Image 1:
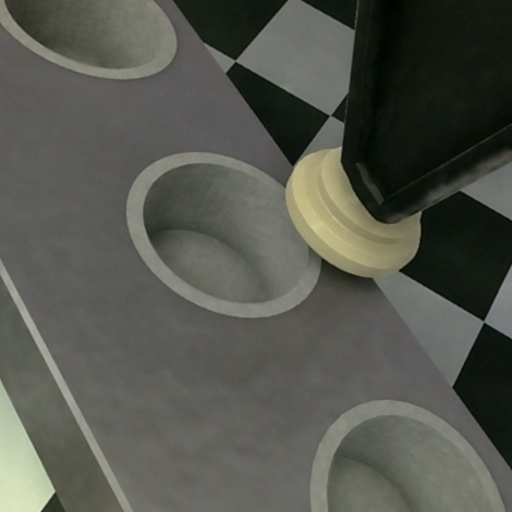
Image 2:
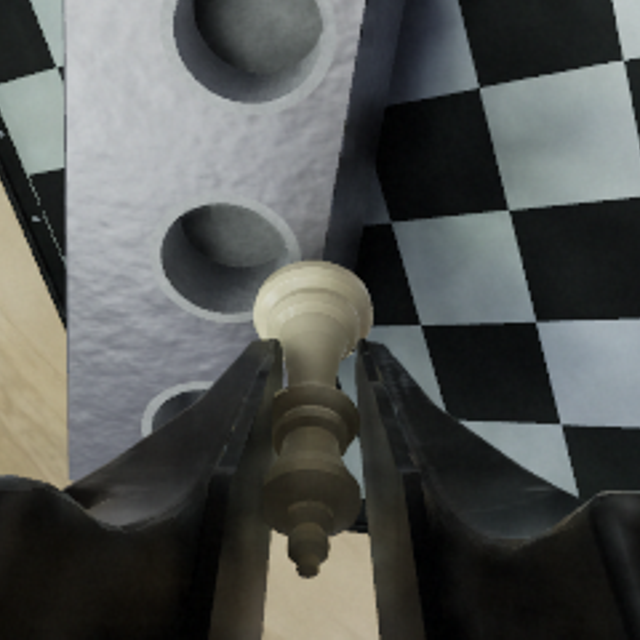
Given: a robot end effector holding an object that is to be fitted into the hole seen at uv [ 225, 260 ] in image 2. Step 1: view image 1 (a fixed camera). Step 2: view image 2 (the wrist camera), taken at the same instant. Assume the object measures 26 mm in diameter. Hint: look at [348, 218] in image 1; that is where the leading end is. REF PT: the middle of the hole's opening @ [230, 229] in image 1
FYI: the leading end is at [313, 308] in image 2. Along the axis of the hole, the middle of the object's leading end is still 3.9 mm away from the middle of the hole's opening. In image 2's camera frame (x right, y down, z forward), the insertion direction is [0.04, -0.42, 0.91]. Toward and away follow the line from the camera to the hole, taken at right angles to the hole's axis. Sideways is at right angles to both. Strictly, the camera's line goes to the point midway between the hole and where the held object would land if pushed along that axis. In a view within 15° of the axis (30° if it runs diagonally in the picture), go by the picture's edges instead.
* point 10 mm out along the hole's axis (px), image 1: [252, 189]
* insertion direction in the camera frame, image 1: [-0.43, 0.53, 0.73]
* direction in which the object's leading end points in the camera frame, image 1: [-0.46, 0.53, 0.71]
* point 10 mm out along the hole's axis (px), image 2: [217, 286]
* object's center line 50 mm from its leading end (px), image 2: [309, 504]
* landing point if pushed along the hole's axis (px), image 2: [314, 297]
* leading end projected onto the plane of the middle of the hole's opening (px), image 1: [338, 231]
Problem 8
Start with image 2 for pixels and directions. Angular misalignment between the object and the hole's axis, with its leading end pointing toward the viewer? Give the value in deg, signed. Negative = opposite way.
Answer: 0.8
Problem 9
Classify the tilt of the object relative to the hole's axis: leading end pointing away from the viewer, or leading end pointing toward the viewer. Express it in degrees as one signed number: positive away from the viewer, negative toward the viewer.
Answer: -0.8
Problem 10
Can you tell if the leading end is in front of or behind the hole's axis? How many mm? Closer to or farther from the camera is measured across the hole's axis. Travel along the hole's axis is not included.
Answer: behind, 5.8 mm
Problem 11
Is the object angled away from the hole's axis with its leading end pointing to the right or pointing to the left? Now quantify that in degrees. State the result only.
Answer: left, 2.0°
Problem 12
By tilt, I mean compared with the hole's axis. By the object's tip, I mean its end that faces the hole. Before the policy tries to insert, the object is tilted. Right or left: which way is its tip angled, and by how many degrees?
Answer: Left, 2.0 degrees
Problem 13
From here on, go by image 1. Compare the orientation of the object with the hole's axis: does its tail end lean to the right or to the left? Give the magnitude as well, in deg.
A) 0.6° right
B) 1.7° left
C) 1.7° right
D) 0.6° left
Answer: C
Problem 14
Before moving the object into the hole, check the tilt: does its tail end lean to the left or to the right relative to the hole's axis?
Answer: right
